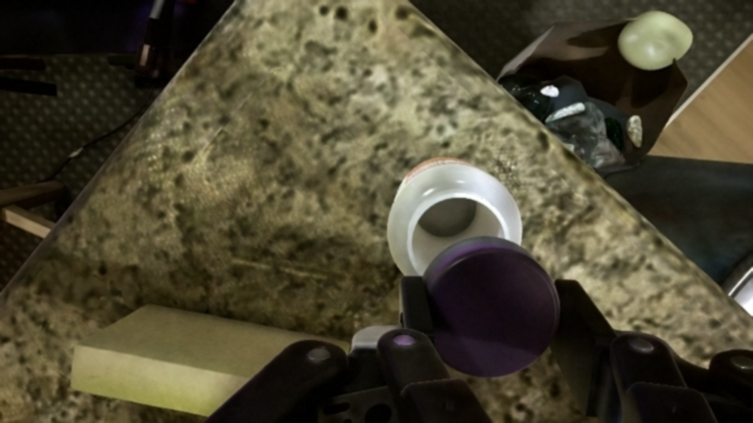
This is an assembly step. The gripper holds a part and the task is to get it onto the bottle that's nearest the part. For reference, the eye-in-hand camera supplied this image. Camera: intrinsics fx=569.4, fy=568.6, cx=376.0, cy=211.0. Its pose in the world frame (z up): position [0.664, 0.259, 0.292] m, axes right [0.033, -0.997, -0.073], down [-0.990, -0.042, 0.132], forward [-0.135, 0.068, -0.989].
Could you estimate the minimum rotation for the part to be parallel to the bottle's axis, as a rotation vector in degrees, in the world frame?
[-4, 5, 0]
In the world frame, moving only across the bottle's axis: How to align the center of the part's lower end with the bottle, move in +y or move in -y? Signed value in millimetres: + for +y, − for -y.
6.7
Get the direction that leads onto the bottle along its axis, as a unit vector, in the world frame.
[0.00, 0.00, -1.00]
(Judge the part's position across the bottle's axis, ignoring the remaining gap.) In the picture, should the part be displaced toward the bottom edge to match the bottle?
No
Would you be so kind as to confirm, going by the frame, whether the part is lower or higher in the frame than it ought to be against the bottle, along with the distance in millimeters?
Lower, 13.3 mm
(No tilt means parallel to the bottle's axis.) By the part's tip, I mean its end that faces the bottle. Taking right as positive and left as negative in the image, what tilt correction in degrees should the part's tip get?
4.2°
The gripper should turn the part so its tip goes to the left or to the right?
So the tip goes to the right.
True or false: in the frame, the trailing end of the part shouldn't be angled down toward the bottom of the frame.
True
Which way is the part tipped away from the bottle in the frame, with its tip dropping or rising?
rising
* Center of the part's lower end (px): (482, 298)
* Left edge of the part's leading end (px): (417, 298)
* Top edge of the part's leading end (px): (485, 235)
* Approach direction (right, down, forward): [0.07, -0.13, 0.99]
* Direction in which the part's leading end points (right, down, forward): [0.00, -0.22, 0.98]
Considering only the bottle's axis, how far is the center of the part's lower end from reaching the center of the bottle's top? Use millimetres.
Unclear when looking along the axis: roughly 11 to 31 mm. A look from the side would settle it.
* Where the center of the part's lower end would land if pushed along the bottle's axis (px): (476, 282)
